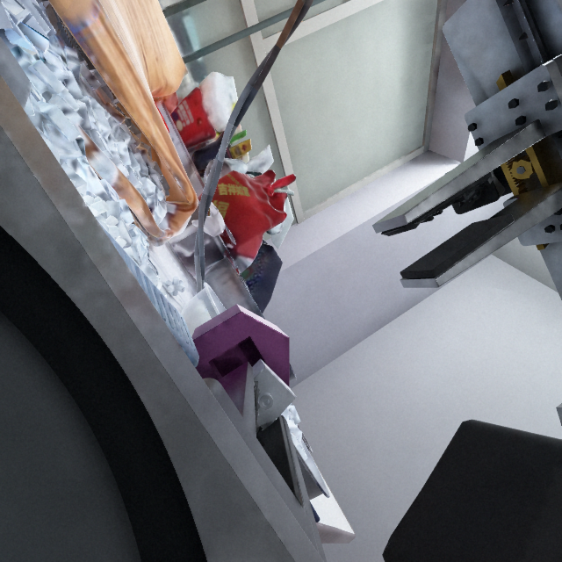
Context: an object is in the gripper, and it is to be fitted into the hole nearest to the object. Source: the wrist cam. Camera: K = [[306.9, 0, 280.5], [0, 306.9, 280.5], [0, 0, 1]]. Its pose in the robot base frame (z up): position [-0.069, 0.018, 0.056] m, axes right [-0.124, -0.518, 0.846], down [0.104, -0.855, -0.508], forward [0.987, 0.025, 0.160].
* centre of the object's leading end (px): (259, 388)
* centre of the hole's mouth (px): (241, 368)
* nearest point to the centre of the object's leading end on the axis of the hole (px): (241, 370)
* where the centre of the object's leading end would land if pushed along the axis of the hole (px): (258, 386)
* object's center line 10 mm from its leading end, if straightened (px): (263, 398)
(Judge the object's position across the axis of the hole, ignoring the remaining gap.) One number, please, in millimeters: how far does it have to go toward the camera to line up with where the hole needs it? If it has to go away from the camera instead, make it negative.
+9.9 mm
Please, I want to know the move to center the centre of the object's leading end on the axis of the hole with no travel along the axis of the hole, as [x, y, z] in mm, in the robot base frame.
[-1.6, 10.7, -2.4]
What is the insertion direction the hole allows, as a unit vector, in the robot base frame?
[0.99, 0.15, 0.00]
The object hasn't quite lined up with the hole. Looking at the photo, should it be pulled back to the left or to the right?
It should be pulled back to the left.
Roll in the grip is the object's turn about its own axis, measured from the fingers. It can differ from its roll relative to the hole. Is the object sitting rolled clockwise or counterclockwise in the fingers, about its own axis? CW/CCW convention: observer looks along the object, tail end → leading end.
counterclockwise
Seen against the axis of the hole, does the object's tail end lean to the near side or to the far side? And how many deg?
2.4° to the near side
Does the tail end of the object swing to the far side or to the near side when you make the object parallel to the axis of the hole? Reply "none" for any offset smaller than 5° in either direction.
none
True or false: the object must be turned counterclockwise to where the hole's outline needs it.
False
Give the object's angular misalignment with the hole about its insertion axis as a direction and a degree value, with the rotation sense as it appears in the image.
anticlockwise 13.6 deg
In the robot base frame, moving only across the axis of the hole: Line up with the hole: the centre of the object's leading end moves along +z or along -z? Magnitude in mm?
2.4 mm -z
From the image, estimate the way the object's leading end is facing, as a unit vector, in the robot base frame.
[0.99, 0.12, -0.04]
